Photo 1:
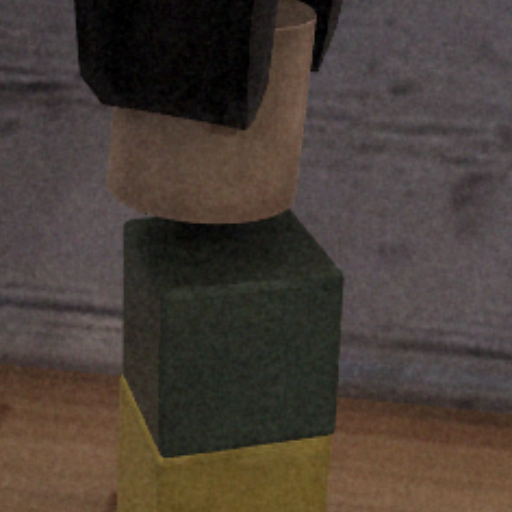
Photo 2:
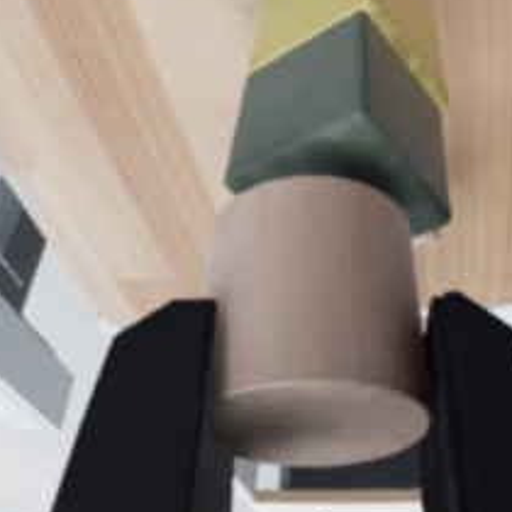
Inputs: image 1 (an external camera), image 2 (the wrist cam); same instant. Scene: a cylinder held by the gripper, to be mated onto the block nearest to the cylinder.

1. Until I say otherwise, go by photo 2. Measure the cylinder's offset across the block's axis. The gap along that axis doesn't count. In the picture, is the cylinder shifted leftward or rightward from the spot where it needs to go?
It's shifted leftward.
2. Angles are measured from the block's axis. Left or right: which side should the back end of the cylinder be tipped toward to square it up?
Left
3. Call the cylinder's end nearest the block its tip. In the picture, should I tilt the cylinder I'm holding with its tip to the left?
No
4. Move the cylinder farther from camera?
Yes
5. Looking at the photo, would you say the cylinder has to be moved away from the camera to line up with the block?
Yes
